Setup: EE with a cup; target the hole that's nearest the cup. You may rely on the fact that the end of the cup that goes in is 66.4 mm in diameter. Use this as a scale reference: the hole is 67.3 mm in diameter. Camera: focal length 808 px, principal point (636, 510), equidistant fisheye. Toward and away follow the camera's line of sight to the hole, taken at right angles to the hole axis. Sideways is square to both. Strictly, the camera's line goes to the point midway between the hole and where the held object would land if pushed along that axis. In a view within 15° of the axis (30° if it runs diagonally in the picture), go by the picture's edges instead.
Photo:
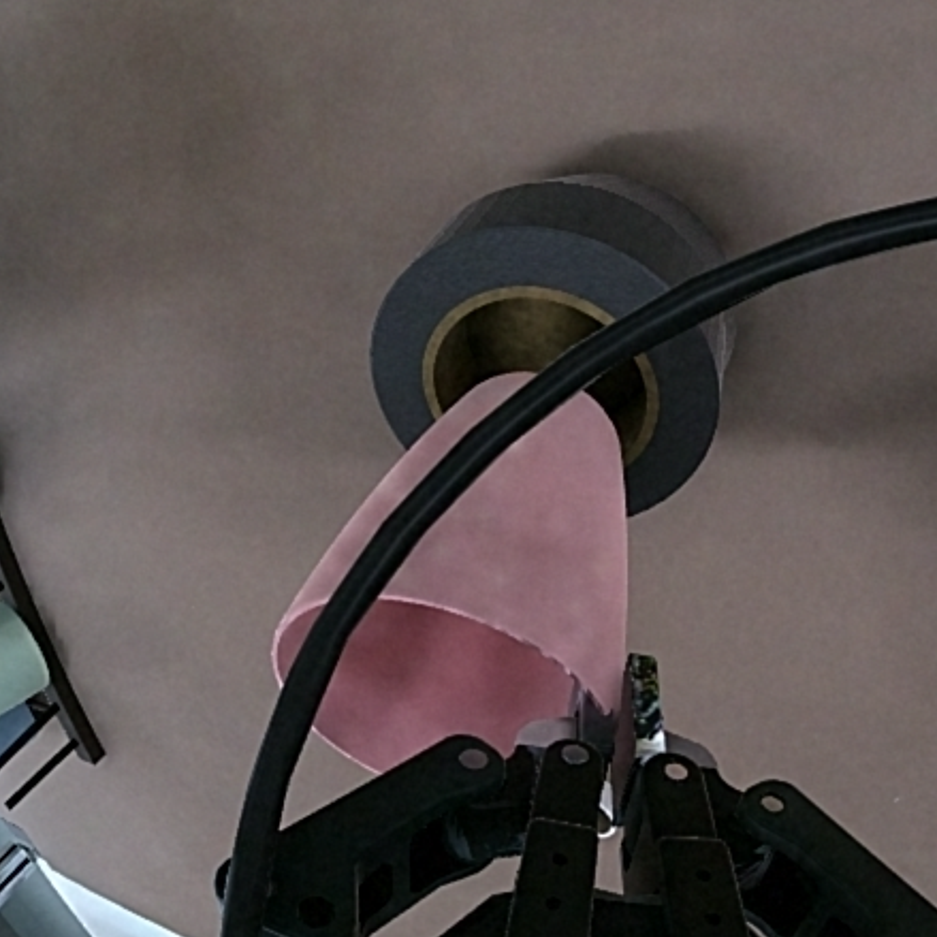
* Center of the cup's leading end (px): (536, 441)
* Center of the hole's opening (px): (537, 395)
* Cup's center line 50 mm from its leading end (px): (495, 552)
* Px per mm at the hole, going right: 3.3
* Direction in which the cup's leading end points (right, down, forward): [0.13, -0.65, 0.75]
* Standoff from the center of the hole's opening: 4.0 mm
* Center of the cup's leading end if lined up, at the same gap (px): (534, 402)
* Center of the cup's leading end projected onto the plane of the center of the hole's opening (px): (539, 434)

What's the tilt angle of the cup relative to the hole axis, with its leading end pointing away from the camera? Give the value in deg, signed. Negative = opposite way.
1

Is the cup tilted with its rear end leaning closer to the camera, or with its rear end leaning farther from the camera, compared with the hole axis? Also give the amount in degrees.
Closer, 1°

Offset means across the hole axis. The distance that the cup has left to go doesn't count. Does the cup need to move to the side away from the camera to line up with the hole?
No

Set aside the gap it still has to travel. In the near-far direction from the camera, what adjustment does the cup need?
Move it nearer the camera.
